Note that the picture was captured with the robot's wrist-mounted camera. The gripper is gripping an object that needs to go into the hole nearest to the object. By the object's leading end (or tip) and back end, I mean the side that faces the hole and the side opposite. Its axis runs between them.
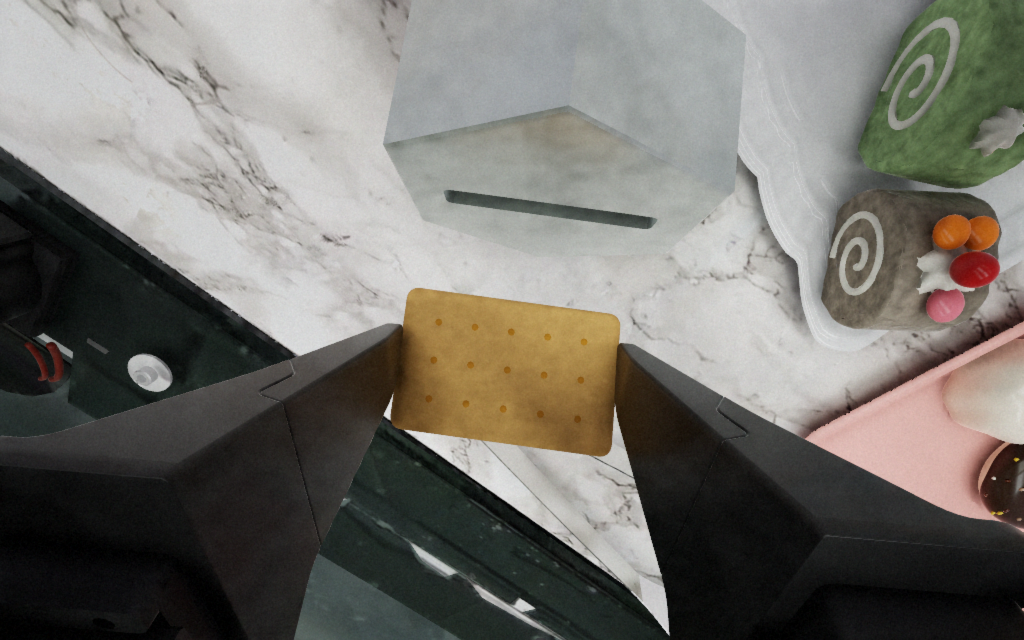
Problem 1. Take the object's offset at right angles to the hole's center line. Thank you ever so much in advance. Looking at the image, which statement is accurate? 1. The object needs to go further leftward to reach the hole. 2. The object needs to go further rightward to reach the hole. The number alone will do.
2
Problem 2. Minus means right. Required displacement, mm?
-5.8 mm
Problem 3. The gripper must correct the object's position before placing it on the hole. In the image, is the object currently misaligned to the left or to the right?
To the left
